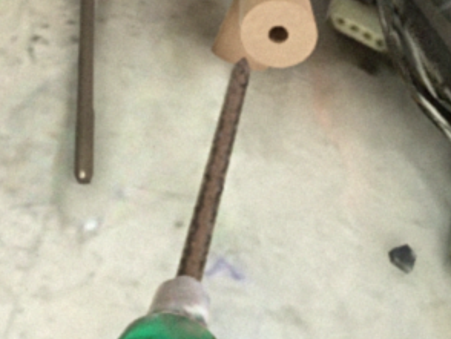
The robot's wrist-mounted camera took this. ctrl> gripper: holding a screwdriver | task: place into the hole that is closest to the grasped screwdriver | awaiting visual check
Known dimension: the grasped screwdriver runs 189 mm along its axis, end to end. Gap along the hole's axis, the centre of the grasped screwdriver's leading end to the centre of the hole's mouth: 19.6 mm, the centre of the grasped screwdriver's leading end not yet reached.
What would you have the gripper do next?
Swing the screwdriver's back end 6 degrees right and 4 degrees to the near side, pivoting on its leading end. Shift the screwdriver 10 mm right. Then guide it straight in.
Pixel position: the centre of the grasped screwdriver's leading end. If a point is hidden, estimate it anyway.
(243, 59)
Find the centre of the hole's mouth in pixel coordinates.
(278, 34)
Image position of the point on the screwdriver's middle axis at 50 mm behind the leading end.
(218, 161)
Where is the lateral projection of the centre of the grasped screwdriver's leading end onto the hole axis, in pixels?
(281, 59)
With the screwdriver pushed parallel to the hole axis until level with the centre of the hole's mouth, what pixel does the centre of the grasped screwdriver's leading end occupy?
(243, 35)
